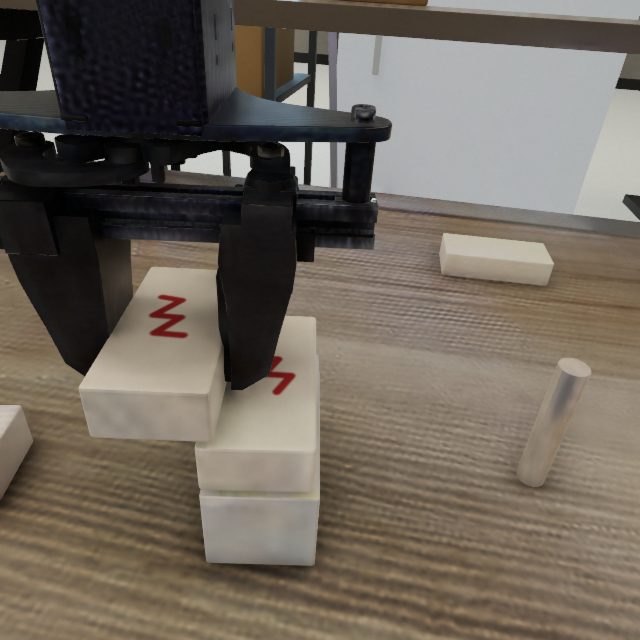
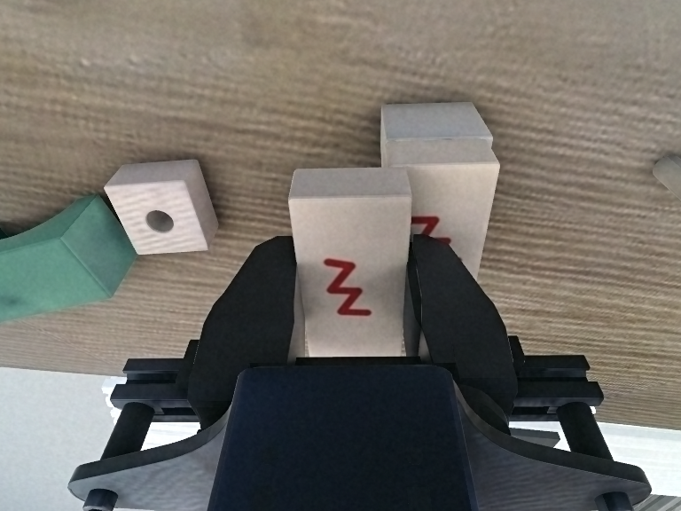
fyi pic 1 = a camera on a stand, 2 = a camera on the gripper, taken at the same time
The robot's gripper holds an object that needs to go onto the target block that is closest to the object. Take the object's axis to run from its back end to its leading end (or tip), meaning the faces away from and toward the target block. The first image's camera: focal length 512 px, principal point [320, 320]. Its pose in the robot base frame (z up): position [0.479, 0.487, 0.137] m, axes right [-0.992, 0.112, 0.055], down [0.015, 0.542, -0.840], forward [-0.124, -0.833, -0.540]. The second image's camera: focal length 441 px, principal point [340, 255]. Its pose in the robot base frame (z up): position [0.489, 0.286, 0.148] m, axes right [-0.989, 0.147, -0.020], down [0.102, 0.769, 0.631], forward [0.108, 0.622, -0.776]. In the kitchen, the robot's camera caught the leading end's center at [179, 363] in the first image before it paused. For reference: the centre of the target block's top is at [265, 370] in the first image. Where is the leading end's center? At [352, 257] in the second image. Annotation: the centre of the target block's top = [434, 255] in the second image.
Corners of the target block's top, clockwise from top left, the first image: [229, 311], [317, 315], [317, 452], [192, 448]
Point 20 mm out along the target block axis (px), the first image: [265, 310]
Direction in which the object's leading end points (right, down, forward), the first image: [-0.06, 0.84, 0.53]
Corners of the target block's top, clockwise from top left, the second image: [387, 165], [503, 162], [469, 324], [382, 325]
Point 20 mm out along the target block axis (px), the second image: [445, 303]
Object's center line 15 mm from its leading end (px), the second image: [352, 291]
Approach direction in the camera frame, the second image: [0.02, -0.63, 0.78]
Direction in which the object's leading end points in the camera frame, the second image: [0.02, -0.62, 0.78]
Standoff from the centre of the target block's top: 1 mm
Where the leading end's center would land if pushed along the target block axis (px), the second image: [352, 255]
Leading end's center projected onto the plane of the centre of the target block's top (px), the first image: [179, 365]

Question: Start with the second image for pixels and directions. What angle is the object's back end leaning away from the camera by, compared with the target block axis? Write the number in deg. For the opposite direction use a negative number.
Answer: -0.5

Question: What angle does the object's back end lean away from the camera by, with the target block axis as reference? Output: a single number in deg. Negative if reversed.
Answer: -0.5

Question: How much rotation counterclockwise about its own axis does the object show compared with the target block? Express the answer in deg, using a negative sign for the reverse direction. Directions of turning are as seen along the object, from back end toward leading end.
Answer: -0.1

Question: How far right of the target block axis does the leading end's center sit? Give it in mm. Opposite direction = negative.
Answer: -24

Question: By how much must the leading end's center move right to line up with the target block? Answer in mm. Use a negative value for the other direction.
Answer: 24

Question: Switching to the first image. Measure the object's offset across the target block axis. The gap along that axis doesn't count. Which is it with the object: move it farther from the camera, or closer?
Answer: Move it closer to the camera, 5 mm.

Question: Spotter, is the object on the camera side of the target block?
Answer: No
